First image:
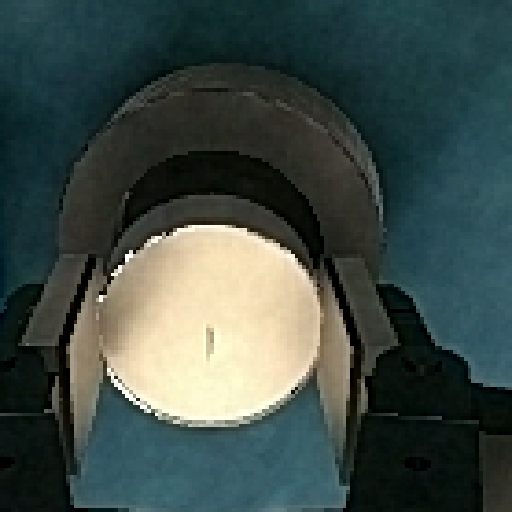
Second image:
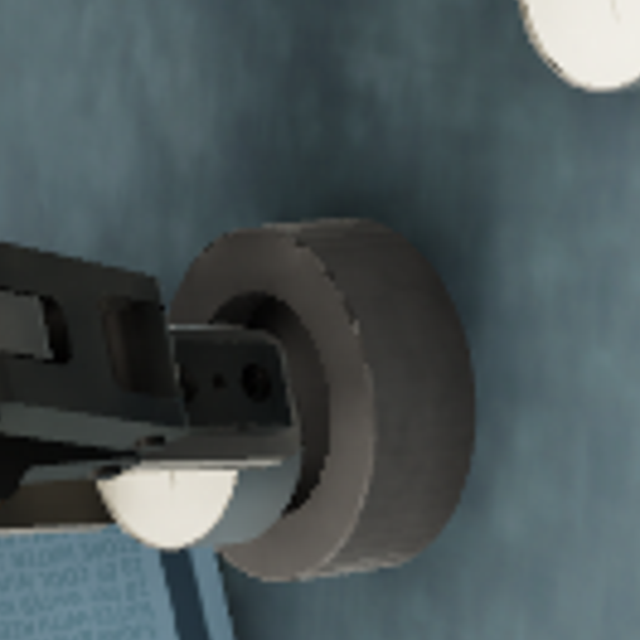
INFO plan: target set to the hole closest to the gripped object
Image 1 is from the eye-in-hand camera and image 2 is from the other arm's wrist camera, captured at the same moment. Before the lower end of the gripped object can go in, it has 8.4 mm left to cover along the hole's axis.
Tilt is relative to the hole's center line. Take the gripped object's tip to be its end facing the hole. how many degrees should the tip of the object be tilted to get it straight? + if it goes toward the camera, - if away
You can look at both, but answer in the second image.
+8°

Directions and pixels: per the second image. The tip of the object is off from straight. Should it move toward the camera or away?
toward

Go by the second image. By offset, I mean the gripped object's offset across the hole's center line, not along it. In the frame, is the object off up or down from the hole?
down

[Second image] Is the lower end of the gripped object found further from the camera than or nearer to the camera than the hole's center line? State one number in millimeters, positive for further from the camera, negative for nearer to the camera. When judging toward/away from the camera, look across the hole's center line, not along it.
-0.8
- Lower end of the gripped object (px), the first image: [210, 292]
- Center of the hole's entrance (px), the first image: [216, 252]
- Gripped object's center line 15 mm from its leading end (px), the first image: [210, 332]
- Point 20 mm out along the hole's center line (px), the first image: [200, 300]
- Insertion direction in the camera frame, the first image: [0.15, -0.30, 0.94]
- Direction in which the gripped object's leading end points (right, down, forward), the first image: [0.00, -0.30, 0.95]
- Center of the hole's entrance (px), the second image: [259, 405]
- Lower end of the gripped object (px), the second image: [225, 433]
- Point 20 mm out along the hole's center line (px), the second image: [164, 416]
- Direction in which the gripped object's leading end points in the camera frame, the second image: [0.81, -0.07, 0.58]
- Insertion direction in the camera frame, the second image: [0.88, -0.11, 0.46]
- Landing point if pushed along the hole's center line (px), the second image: [265, 428]
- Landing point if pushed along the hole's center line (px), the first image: [216, 273]
